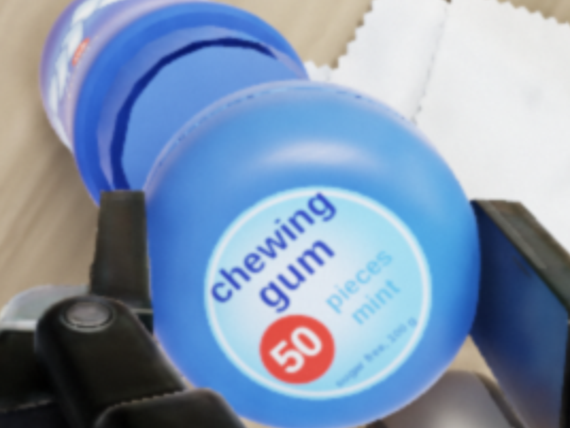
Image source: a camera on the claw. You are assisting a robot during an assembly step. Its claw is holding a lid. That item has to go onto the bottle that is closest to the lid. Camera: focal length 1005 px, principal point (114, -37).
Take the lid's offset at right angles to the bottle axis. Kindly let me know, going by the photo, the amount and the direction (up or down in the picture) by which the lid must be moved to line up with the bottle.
Up, 4.7 mm
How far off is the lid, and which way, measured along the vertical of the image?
4.7 mm toward the bottom
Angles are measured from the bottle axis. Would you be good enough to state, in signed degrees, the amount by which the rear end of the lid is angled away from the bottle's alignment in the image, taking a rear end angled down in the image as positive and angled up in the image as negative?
+4.8°
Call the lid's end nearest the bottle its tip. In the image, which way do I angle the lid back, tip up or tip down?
Tip down
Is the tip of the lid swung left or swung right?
It's swung right.
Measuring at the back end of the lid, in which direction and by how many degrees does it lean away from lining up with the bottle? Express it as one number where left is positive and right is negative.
+12.2°
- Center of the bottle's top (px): (224, 148)
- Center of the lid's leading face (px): (296, 236)
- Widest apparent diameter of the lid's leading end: 325 px
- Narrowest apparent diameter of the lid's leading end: 306 px
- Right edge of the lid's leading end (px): (461, 241)
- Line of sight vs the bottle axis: 21.6°
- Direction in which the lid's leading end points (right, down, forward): [0.04, -0.16, 0.99]
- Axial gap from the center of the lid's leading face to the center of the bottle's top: 39.4 mm
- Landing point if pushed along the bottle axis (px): (230, 171)
